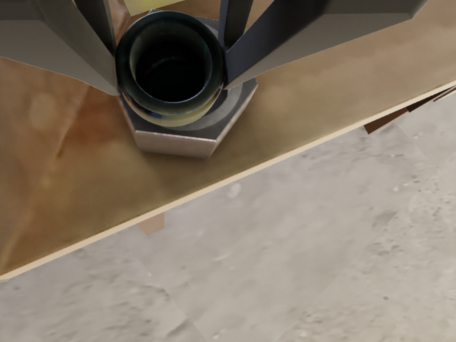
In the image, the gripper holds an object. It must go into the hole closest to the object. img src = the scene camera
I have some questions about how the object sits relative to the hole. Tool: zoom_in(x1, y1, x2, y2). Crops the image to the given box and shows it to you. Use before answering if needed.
zoom_in(30, 0, 270, 240)
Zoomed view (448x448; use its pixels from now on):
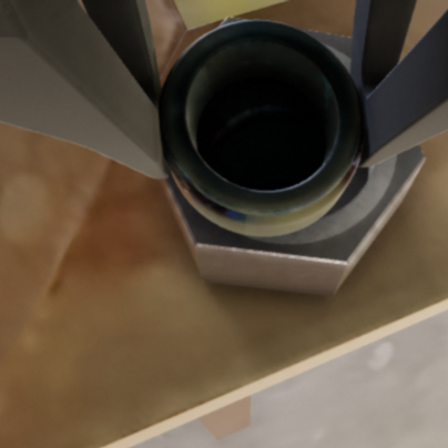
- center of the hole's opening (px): (285, 135)
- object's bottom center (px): (262, 145)
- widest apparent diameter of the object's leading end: 190 px
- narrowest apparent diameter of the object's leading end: 180 px
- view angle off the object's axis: 16°
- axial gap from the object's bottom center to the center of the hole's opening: 7.2 mm
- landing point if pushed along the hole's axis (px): (261, 161)
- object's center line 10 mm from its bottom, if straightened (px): (263, 119)
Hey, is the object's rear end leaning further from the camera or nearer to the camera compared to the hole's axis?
nearer
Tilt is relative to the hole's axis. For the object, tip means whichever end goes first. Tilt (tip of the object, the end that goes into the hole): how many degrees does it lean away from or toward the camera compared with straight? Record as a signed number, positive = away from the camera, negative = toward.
11°
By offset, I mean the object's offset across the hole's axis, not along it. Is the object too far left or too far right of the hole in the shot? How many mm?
Left, 4.5 mm
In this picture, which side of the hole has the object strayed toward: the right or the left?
It has strayed toward the left.
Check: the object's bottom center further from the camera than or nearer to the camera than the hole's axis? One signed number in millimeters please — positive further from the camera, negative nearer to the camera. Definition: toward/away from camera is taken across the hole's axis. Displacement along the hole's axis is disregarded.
-6.3
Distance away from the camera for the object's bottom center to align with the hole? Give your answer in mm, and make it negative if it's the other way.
6.3
